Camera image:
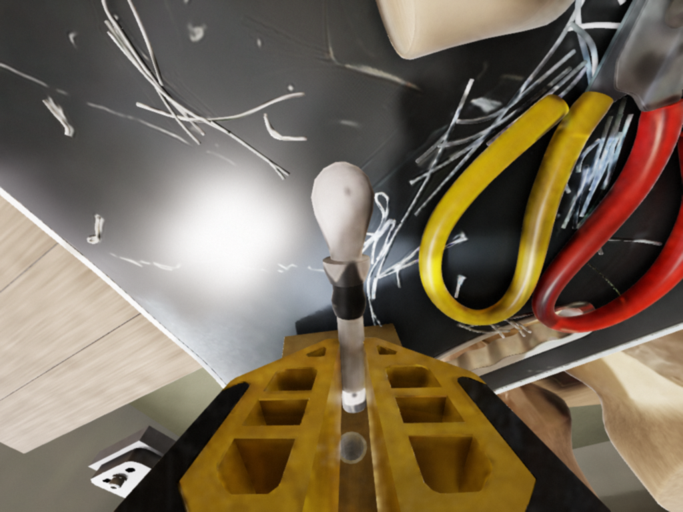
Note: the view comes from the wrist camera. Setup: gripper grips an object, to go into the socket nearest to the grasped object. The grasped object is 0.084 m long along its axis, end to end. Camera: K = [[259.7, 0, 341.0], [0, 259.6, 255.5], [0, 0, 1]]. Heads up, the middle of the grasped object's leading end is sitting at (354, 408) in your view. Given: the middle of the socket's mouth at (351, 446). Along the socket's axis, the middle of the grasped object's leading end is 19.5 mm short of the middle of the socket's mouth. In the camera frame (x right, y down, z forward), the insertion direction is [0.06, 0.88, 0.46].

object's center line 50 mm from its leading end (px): (348, 279)
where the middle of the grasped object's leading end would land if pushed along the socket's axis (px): (356, 438)
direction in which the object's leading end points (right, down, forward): [0.05, 0.96, 0.28]

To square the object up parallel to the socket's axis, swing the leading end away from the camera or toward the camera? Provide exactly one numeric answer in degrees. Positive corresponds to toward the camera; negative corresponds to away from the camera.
-11

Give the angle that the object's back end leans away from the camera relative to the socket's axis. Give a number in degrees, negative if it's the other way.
11

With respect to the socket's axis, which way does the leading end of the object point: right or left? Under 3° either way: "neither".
neither

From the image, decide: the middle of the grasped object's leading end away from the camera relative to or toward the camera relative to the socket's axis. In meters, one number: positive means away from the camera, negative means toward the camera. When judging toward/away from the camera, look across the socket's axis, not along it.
0.003
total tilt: 11°
